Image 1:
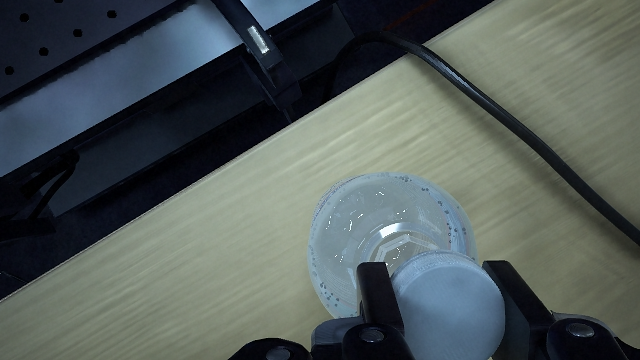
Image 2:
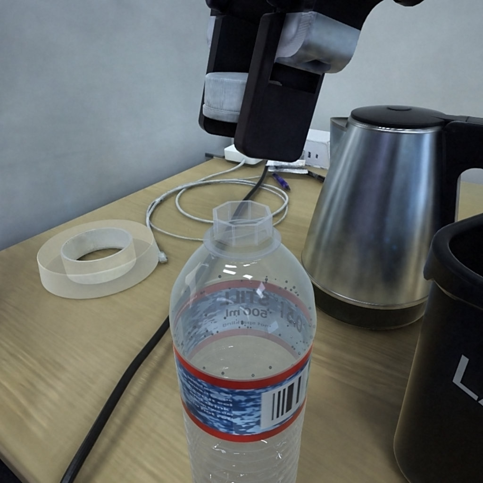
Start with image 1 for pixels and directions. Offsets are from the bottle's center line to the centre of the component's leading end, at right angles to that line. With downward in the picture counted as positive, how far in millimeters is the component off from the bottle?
+2.5 mm
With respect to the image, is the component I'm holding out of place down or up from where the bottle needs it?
down
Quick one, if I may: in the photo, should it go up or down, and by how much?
Up, 2.5 mm
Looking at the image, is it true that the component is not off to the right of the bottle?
No
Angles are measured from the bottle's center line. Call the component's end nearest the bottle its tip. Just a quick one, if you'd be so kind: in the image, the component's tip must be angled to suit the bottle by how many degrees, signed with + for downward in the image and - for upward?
+4.2°
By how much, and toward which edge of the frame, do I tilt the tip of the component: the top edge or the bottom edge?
4.2° toward the bottom edge
